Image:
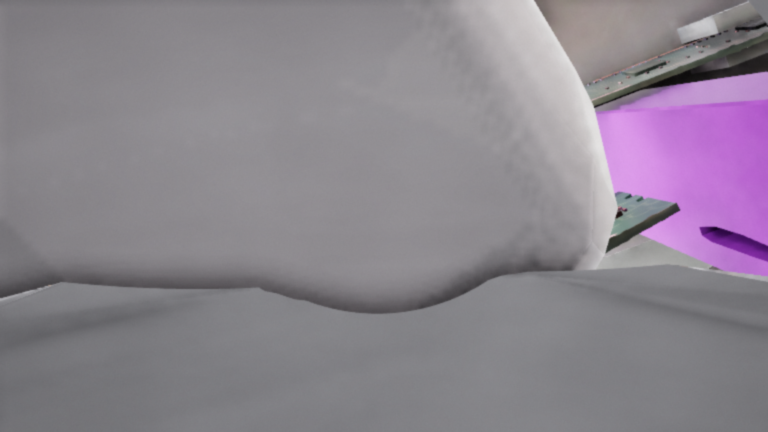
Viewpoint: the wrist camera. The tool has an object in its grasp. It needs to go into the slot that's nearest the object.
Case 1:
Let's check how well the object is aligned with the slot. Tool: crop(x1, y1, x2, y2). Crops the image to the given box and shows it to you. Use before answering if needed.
crop(488, 90, 768, 370)
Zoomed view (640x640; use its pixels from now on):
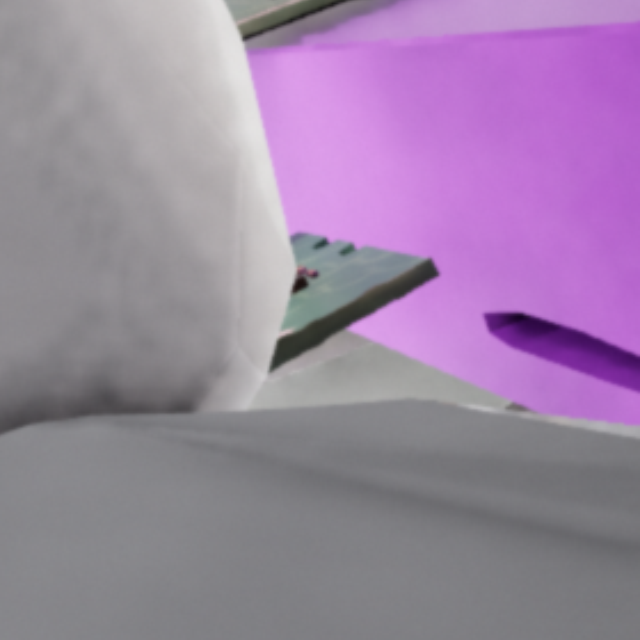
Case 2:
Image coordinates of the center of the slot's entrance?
(564, 346)
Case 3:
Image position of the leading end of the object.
(361, 249)
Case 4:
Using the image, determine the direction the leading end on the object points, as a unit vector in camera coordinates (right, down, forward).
[0.87, -0.49, -0.03]
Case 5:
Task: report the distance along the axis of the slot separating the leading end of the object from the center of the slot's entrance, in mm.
11.9 mm
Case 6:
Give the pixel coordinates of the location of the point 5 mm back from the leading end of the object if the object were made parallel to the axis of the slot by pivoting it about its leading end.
(311, 268)
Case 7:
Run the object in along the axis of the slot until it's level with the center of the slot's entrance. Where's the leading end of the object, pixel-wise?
(483, 204)
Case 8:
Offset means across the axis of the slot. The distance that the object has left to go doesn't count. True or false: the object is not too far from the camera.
False
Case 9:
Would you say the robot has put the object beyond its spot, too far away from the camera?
Yes
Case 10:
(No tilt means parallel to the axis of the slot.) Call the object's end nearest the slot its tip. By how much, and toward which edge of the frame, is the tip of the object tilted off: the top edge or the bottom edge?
9° toward the top edge
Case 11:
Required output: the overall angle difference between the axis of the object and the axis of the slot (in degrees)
9 deg
